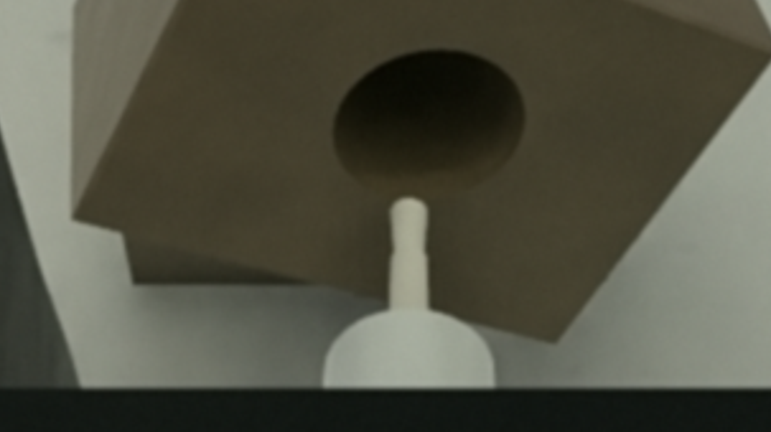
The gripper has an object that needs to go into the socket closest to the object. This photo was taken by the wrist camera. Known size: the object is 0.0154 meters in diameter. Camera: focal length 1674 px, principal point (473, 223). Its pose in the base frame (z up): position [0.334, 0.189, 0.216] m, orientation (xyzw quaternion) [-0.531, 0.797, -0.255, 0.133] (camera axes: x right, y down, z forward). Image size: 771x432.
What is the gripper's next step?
Tilt the object's rear end 6.9 deg right and 5.9 deg farther from the camera, pivoting on its leading end. Move the object 3.8 mm right and 7.9 mm closer to the camera. Then slide it straight in.
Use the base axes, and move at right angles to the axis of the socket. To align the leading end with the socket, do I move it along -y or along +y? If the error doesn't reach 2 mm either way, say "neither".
-y
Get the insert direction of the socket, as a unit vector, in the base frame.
[0.94, -0.25, -0.24]
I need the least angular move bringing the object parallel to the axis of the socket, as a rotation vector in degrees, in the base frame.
[1, -5, 8]
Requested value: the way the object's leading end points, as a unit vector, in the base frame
[0.87, -0.37, -0.32]
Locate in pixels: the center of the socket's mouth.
(429, 127)
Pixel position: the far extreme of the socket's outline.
(444, 197)
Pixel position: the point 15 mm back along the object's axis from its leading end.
(409, 302)
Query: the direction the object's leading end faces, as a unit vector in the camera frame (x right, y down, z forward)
[-0.03, -0.62, 0.78]
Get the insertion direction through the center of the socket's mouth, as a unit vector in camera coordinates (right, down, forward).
[-0.17, -0.67, 0.72]
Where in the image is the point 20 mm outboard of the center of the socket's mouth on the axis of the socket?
(461, 265)
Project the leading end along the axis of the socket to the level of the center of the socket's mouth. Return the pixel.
(405, 192)
